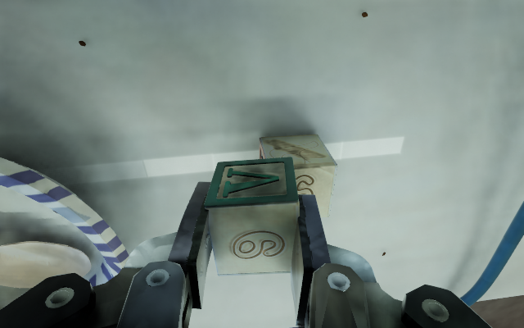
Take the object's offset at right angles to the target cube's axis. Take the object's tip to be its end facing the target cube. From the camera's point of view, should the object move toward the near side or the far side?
Toward the far side.

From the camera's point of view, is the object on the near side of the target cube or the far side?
The near side.

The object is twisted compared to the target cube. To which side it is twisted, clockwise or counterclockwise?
Counterclockwise

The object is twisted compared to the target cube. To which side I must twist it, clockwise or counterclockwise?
Clockwise

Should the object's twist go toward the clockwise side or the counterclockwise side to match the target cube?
clockwise

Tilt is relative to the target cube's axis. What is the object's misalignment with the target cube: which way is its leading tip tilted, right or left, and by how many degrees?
Right, 7 degrees

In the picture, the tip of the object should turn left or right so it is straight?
left

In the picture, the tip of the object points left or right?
right

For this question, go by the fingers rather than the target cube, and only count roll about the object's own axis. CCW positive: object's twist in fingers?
+6°

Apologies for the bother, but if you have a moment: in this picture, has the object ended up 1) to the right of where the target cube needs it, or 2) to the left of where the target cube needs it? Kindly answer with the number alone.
2

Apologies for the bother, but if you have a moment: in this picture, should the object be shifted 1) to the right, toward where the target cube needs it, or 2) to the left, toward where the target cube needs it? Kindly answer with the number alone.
1

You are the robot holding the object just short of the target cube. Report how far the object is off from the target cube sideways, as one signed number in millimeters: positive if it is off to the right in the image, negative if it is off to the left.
-17.5 mm

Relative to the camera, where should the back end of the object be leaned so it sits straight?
Away from the camera

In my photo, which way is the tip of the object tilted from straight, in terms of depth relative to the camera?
Away from the camera

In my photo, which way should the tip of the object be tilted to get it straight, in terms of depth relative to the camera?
Toward the camera
